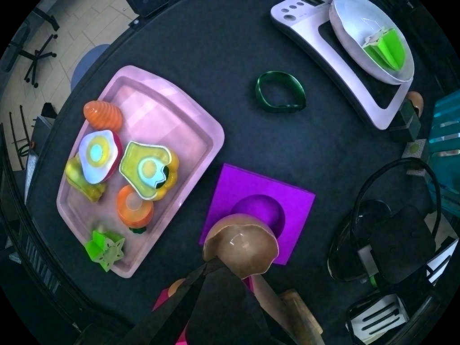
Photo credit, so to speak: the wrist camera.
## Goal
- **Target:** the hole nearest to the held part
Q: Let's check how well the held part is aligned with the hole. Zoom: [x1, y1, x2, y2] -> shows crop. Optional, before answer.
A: [170, 150, 320, 300]
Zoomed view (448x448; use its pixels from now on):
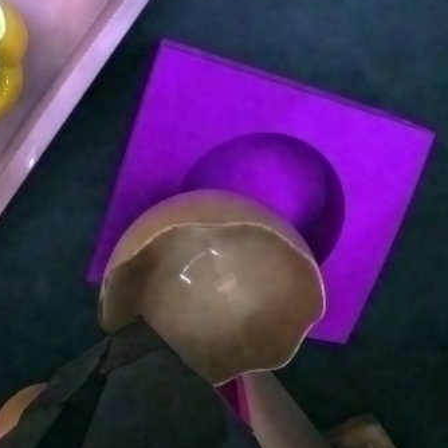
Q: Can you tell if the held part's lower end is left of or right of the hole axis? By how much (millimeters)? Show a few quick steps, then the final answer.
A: Leading end at (205, 233), hole at (260, 217)
Gap along the axis ≈ 5.4 mm
Pushed straight in, it lands at (203, 225)
Its miss has a component of 56.6 px left
Scale that way ≈ 3.96 px/mm
Offset = 56.6 / 3.96 = 14.3 mm
=> Left, 14.3 mm
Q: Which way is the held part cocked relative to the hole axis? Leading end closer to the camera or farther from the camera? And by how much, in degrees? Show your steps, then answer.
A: Leading end at (205, 233)
30 mm back along its center line: (213, 317)
If it were straight, that would be at (212, 291)
The difference has a component of 26.8 px farther from the camera
At about 4.35 px/mm, that's 26.8 / 4.35 = 6.2 mm
Its rear end leans asin(6.2 / 30) = 12° that way, so its leading end points closer to the camera
=> Closer, 12 degrees
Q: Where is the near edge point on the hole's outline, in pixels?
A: (239, 135)
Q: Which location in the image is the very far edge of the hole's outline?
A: (279, 290)
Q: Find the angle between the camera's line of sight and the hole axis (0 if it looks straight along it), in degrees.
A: 23 degrees
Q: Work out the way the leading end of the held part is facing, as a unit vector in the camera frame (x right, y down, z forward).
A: [-0.01, -0.29, 0.96]
